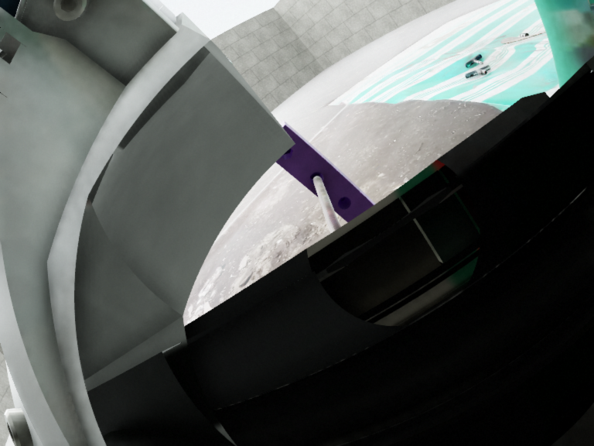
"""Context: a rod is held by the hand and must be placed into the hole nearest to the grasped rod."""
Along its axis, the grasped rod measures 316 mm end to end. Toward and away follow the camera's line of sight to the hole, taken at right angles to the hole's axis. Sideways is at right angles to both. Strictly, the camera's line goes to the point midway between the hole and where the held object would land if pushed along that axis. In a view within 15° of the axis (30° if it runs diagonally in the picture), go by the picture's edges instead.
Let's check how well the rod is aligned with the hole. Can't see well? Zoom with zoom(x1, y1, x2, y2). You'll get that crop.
zoom(270, 140, 370, 240)
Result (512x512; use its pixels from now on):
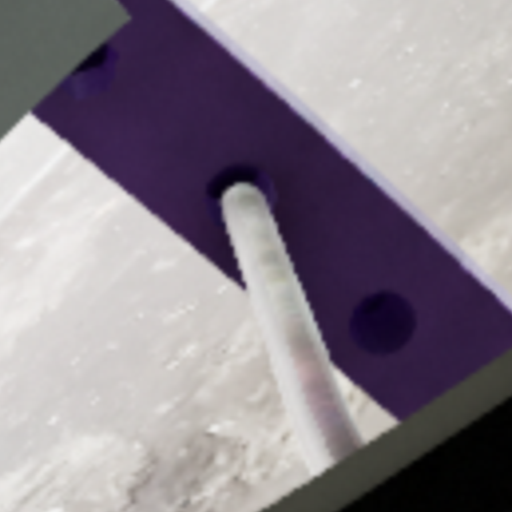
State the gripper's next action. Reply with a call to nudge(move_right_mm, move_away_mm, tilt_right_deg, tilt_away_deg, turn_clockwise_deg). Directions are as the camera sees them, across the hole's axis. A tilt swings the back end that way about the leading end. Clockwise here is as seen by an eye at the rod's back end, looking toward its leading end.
nudge(-0.1, 0.2, 1, -4, 0)
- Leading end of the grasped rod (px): [240, 198]
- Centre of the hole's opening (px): [240, 199]
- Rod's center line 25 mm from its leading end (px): [264, 256]
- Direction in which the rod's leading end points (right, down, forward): [-0.09, -0.49, 0.86]
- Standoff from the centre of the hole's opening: 0.6 mm
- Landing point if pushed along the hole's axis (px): [240, 197]
